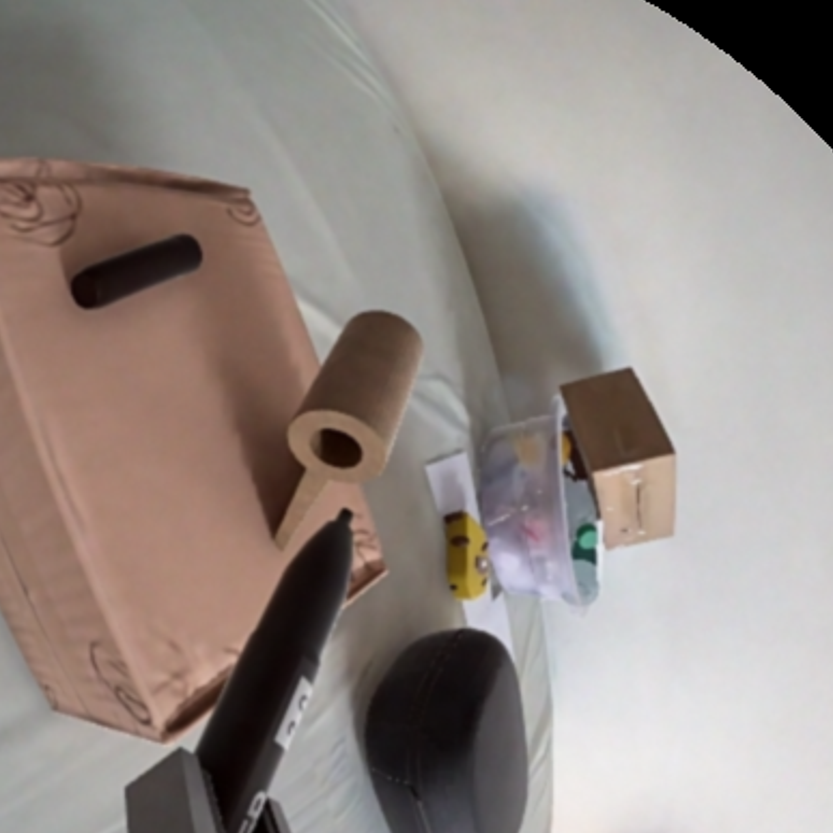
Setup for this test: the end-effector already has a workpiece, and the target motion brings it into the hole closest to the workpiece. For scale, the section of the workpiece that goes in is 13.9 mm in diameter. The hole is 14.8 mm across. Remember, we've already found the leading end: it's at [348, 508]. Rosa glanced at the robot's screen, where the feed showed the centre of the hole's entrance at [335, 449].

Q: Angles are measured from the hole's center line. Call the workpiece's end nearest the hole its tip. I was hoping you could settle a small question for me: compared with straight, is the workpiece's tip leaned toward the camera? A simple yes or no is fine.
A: No
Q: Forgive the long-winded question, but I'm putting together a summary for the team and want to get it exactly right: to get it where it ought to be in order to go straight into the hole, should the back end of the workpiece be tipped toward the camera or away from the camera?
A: Away
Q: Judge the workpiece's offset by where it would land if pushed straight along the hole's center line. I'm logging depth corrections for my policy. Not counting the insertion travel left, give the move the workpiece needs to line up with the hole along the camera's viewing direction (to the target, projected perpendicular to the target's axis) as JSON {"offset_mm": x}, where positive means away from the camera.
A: {"offset_mm": 9}
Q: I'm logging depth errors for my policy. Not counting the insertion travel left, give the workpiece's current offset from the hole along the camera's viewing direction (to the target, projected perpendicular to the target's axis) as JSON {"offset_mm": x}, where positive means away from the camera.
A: {"offset_mm": -9}
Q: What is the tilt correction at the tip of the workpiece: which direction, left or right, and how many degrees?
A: Left, 2°
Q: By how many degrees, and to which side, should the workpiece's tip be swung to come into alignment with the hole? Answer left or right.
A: 2 degrees, left
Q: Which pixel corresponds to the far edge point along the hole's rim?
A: [329, 465]
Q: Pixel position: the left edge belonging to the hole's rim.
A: [309, 438]
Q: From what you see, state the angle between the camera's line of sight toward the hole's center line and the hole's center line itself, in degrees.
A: 48°
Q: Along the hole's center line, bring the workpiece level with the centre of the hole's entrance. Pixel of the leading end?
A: [375, 441]
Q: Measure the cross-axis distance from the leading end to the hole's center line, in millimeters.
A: 12 mm
